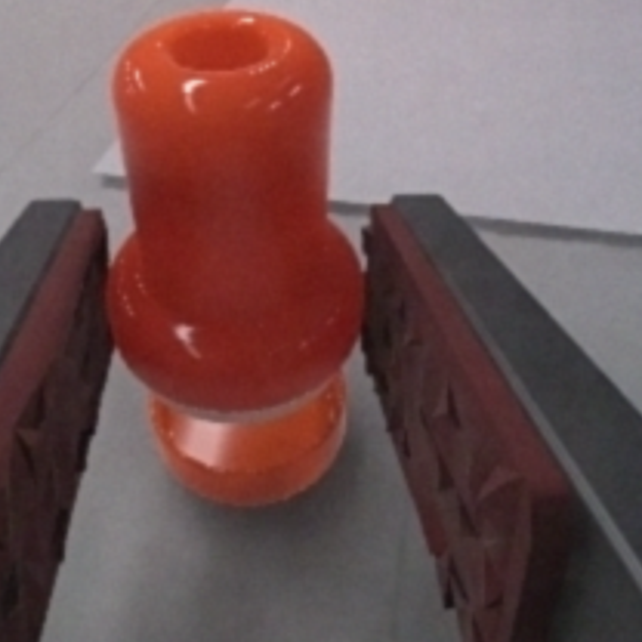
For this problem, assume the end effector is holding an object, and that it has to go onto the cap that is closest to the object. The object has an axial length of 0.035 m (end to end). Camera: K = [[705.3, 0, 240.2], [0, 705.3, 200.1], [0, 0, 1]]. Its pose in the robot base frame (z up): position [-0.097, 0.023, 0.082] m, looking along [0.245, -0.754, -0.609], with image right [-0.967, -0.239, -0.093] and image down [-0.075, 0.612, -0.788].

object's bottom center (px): [238, 341]
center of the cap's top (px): [246, 385]
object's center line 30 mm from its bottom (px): [223, 103]
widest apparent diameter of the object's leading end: 203 px
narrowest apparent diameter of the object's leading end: 159 px
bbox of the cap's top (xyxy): [147, 312, 346, 476]
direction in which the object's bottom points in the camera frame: [0.04, 0.78, 0.63]
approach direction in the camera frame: [0.09, 0.79, 0.61]
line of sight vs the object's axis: 40°
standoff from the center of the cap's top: 14.9 mm
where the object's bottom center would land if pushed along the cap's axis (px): [250, 423]
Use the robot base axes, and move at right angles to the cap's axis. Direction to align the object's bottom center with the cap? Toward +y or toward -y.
-y
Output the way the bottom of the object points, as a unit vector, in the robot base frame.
[0.06, -0.01, -1.00]
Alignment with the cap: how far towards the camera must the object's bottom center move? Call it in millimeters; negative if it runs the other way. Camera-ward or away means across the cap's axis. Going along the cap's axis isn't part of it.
-5.7
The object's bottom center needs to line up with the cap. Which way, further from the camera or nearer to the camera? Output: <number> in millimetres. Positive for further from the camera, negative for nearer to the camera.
5.7
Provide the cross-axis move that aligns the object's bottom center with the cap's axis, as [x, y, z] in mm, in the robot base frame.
[1.8, -5.4, 0.0]
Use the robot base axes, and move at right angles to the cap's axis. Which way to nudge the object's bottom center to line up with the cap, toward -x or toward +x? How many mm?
+x, 1.8 mm
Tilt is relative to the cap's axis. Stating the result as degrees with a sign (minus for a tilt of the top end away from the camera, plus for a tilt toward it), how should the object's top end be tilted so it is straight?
-2°
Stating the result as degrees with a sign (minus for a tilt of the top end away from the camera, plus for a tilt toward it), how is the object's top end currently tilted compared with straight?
+2°
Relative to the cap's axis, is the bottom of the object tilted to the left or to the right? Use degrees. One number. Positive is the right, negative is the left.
-3
